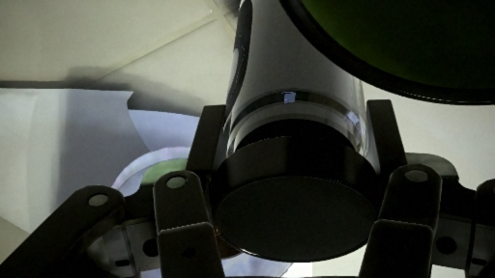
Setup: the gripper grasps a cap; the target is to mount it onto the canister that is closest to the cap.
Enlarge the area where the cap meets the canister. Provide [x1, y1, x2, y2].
[190, 48, 420, 278]
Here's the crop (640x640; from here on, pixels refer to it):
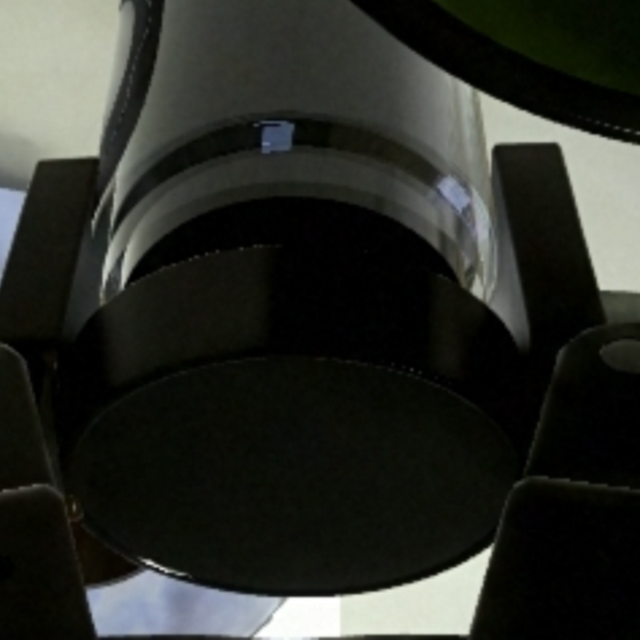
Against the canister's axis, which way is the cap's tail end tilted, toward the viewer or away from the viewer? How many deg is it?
8° away
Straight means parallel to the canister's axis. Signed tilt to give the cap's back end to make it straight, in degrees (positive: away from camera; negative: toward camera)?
-8°
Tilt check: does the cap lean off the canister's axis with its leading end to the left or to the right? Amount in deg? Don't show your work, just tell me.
0°
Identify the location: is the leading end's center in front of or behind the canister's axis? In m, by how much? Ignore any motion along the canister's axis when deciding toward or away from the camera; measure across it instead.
0.0005 m behind
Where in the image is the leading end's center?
[293, 386]
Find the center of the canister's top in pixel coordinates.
[291, 291]
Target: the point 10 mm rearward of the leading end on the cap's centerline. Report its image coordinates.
[293, 472]
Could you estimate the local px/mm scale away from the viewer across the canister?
6.9
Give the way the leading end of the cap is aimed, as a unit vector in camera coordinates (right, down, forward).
[0.05, -0.77, 0.63]
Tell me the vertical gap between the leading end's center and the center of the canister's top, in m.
0.0131
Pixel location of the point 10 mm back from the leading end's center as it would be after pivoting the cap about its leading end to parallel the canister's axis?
[292, 464]
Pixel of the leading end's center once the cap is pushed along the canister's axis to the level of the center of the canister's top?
[293, 294]
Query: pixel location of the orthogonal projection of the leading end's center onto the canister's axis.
[291, 383]
